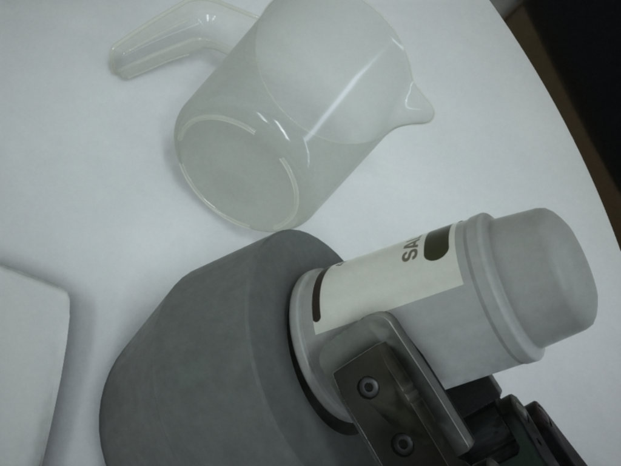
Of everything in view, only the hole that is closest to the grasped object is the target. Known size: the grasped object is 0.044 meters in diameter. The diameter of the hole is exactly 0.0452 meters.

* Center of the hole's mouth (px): [334, 354]
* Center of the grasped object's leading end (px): [333, 344]
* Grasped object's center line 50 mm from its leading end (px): [501, 290]
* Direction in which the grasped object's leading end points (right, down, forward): [-0.82, 0.35, 0.46]
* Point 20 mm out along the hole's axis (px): [395, 334]
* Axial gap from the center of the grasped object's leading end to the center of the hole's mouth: 2.0 mm
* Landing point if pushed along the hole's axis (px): [327, 346]
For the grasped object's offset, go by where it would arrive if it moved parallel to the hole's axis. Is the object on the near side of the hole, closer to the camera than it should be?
Yes
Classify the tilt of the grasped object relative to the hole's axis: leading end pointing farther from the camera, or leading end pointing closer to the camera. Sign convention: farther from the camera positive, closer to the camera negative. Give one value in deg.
0
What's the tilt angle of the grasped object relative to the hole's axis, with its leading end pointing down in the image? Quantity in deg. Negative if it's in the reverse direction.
-1
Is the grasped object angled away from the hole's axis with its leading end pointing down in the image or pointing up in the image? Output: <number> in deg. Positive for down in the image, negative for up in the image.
-1
